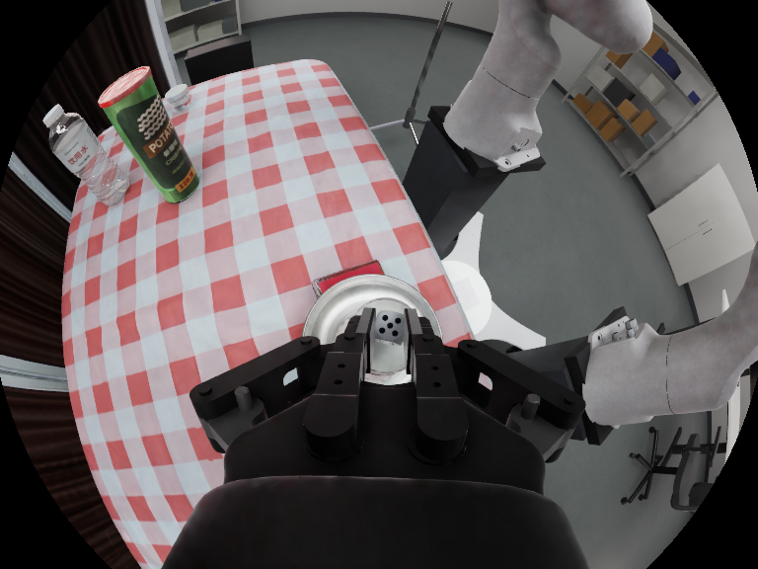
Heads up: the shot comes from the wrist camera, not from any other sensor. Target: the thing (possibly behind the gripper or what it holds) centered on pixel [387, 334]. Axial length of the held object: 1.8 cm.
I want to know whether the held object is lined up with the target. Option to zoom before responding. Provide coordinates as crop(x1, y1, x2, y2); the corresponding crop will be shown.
crop(310, 280, 430, 400)
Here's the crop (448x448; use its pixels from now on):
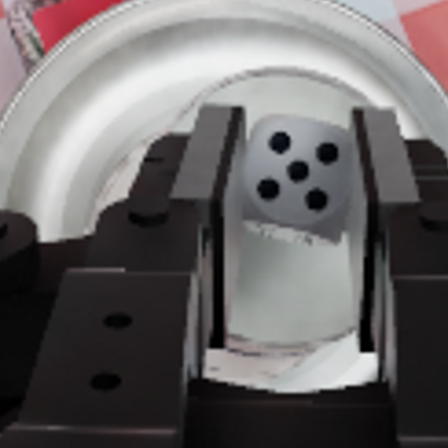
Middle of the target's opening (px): (287, 205)
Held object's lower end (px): (298, 191)
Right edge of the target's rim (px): (420, 206)
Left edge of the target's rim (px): (147, 200)
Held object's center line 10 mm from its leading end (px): (298, 180)
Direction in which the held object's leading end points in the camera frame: [0.04, 0.34, 0.94]
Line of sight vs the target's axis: 14 degrees

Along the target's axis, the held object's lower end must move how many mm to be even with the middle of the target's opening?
Hard to tell when looking along the axis: roughly 1 to 21 mm. A look from the side would help.
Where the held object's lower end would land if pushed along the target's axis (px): (283, 202)

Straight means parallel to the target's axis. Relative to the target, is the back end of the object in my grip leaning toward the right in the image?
No

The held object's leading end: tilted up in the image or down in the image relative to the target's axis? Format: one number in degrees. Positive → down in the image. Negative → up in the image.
1

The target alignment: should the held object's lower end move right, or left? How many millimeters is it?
0.8 mm right

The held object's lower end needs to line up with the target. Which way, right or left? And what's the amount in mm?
0.8 mm right
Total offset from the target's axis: 0.9 mm
